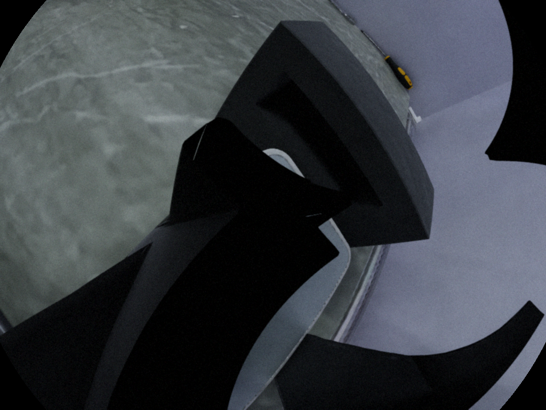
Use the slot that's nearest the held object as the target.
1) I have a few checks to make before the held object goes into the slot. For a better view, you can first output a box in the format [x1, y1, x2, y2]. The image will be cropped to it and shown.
[160, 0, 490, 330]
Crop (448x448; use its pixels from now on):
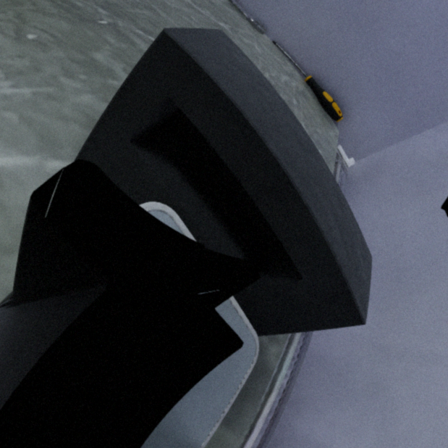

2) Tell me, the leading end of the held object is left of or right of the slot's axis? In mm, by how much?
right, 10 mm

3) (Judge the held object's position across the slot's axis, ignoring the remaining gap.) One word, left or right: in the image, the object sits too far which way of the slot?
right

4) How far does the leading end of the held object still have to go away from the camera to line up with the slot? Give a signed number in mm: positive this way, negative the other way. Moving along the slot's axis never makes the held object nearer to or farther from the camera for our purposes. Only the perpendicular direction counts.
-17

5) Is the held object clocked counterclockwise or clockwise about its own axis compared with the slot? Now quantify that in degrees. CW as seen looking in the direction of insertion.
clockwise, 10°

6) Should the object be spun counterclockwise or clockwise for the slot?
Counterclockwise

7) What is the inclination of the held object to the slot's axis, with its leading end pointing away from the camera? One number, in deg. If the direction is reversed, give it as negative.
-7
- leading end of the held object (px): (198, 281)
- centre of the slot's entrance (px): (217, 205)
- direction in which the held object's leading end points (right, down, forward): [0.58, -0.71, 0.40]

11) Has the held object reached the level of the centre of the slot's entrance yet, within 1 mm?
no
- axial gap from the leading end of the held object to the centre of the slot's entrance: 15 mm
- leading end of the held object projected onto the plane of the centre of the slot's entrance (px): (218, 253)
